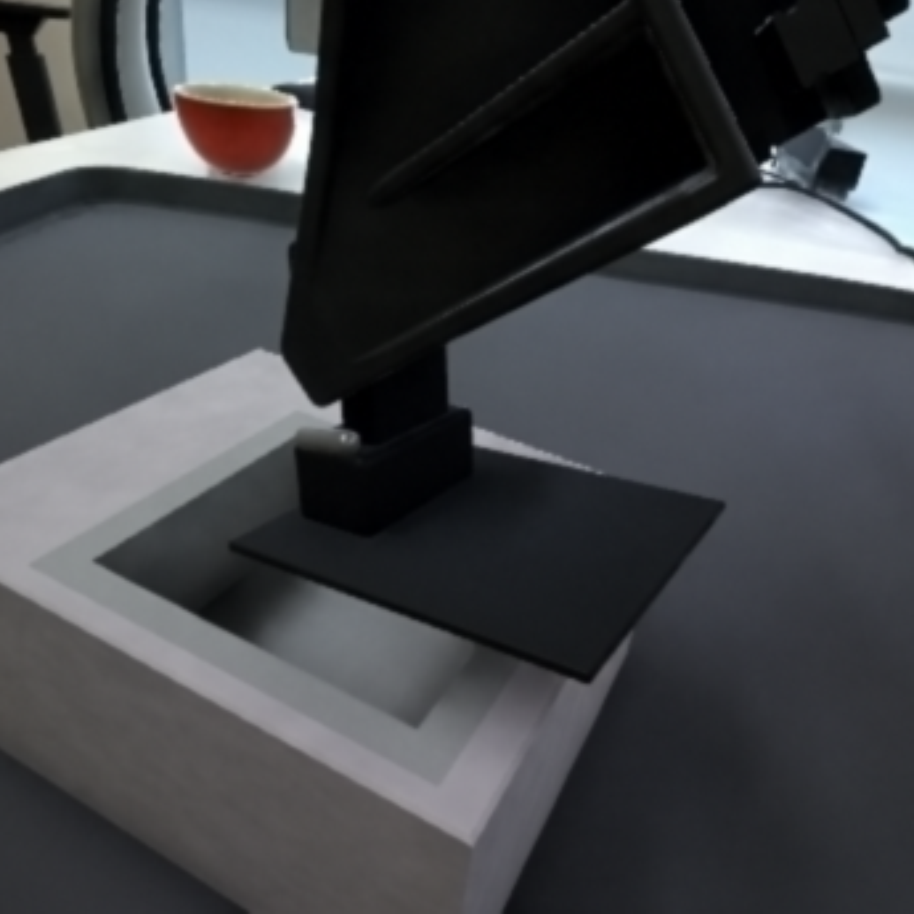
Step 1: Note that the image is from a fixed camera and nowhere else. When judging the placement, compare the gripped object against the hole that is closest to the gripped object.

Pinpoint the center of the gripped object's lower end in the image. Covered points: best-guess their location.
(489, 529)
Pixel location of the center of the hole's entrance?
(348, 545)
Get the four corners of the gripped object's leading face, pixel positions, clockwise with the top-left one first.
(227, 551), (434, 443), (725, 510), (589, 687)
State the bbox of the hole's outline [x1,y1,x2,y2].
[91, 430, 563, 729]
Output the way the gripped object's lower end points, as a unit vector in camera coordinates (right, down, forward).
[0.00, 0.95, 0.32]
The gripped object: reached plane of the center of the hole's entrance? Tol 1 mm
No
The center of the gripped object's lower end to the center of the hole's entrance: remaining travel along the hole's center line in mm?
18.3 mm
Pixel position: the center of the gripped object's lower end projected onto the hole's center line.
(350, 472)
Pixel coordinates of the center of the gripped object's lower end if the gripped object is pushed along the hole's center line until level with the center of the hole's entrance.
(478, 603)
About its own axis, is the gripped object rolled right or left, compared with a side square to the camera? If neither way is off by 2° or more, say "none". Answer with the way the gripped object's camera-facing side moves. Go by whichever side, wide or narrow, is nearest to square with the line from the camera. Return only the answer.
Left
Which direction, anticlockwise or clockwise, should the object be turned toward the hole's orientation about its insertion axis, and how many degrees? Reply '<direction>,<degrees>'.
anticlockwise,6
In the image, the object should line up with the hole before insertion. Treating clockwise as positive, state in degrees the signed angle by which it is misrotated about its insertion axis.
+6°
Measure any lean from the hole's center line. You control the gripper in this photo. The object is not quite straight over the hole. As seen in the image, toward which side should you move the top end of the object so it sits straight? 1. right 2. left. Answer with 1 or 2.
1
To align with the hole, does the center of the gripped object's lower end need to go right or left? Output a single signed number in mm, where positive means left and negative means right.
27.3
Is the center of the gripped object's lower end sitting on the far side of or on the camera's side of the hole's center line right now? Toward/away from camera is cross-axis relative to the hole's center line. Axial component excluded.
Camera's side
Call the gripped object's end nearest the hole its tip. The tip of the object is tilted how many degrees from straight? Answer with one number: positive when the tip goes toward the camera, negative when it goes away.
+10°
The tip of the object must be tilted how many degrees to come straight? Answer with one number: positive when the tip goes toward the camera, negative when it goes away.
-10°
